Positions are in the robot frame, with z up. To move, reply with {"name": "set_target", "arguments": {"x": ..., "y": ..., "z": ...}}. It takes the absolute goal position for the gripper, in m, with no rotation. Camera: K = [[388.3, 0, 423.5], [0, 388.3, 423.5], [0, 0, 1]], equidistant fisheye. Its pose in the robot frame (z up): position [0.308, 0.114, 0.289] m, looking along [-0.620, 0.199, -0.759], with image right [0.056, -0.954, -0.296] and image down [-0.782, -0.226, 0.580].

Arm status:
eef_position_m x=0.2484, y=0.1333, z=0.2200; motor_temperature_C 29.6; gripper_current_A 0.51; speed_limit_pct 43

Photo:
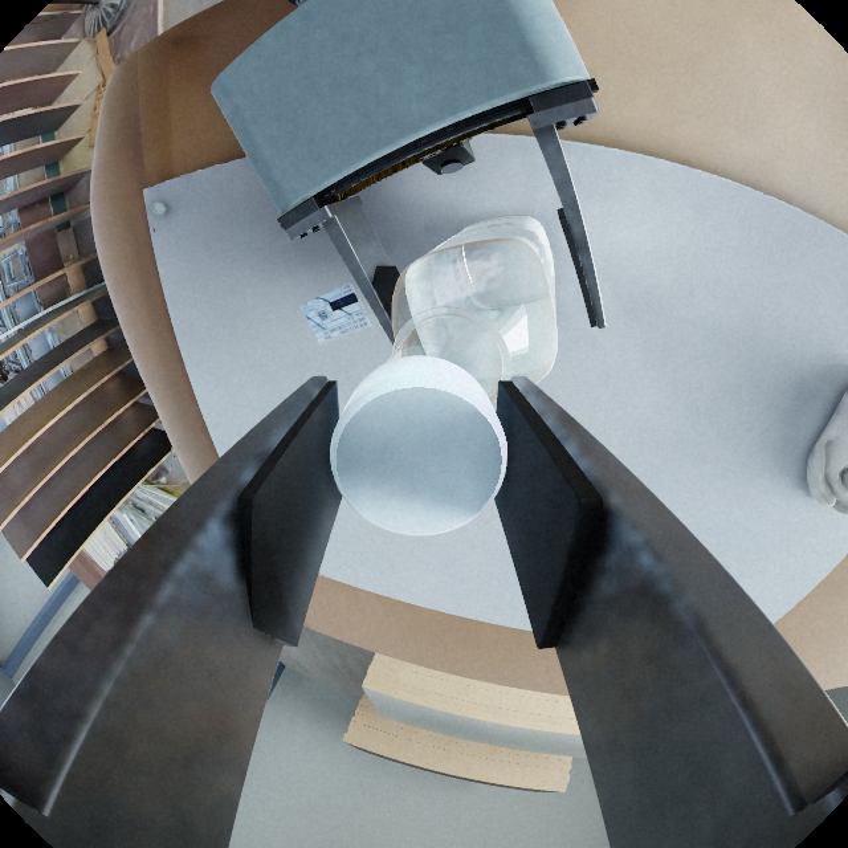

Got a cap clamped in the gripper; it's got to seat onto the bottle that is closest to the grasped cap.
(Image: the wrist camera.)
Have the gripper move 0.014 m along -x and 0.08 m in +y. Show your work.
Now at x=0.2484, y=0.1333, z=0.2200
Move by x=-0.0140, y=0.0800, z=0.0000
x: 0.2484 - 0.0140 = 0.2344
y: 0.1333 + 0.0800 = 0.2133
z: 0.2200 + 0.0000 = 0.2200
=> {"name": "set_target", "arguments": {"x": 0.2344, "y": 0.2133, "z": 0.2200}}

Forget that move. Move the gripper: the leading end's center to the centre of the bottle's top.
{"name": "set_target", "arguments": {"x": 0.2486, "y": 0.1337, "z": 0.2059}}

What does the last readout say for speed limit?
43%
